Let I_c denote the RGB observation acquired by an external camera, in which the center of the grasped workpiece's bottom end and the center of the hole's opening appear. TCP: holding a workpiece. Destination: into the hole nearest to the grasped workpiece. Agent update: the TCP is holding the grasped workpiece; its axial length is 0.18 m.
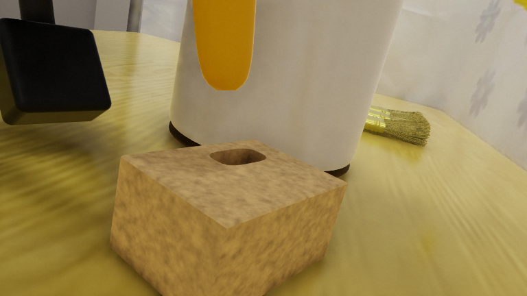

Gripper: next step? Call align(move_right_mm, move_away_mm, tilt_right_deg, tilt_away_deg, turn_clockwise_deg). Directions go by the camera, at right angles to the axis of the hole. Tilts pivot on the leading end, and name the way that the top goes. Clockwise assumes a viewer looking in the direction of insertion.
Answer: align(8.3, 11.3, 13, -10, 0)
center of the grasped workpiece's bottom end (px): (226,90)
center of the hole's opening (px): (239,156)
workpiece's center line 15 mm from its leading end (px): (225,37)
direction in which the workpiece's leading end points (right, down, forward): [0.00, 0.99, 0.14]
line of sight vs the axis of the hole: 71°

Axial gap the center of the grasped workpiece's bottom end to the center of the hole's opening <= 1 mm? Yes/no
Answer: no
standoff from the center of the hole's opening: 23 mm
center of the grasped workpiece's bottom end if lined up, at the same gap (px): (254,90)
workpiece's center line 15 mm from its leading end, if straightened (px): (236,38)
